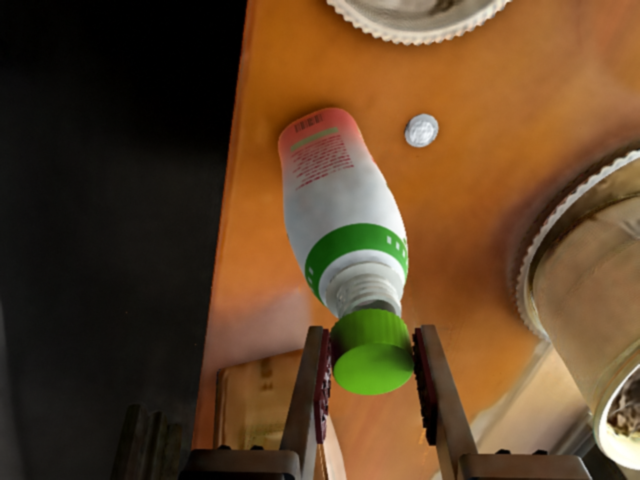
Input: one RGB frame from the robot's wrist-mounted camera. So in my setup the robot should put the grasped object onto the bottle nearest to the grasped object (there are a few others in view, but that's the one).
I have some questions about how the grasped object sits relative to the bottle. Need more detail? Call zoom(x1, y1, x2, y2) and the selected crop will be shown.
zoom(280, 240, 430, 390)
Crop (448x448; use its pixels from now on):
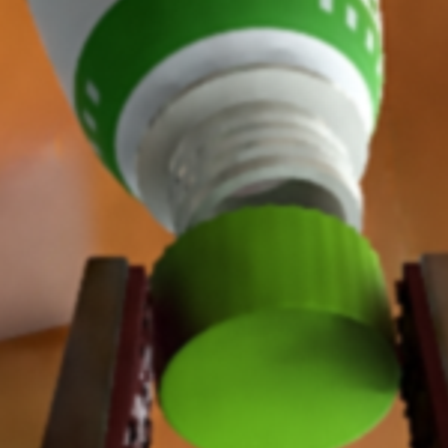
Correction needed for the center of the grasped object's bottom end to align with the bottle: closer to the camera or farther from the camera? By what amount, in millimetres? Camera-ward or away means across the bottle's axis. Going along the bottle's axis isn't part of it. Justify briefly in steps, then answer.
Leading end at (263, 290), bottle at (273, 234)
Gap along the axis ≈ 8.2 mm
Pushed straight on, it lands at (251, 246)
Its miss has a component of 6.2 px farther from the camera
Scale that way ≈ 5.19 px/mm
Offset = 6.2 / 5.19 = 1.2 mm
=> 1.2 mm closer
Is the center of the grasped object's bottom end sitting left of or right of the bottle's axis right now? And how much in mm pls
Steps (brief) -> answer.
Leading end at (263, 290), bottle at (273, 234)
Gap along the axis ≈ 8.2 mm
Pushed straight on, it lands at (251, 246)
Its miss has a component of 23.9 px left
Scale that way ≈ 7.3 px/mm
Offset = 23.9 / 7.3 = 3.3 mm
=> 3.3 mm left
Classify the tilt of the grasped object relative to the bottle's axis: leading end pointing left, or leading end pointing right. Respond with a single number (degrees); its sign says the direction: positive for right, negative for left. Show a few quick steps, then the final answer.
Leading end at (263, 290)
10 mm back along its center line: (273, 350)
If it were straight, that would be at (279, 348)
The difference has a component of 6.0 px left
At about 7.92 px/mm, that's 6.0 / 7.92 = 0.8 mm
Its back end leans asin(0.8 / 10) = 5° that way, so its leading end points right
=> 5
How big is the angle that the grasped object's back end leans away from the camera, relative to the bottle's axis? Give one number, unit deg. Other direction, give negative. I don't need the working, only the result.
1
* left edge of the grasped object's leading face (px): (148, 313)
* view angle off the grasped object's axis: 49°
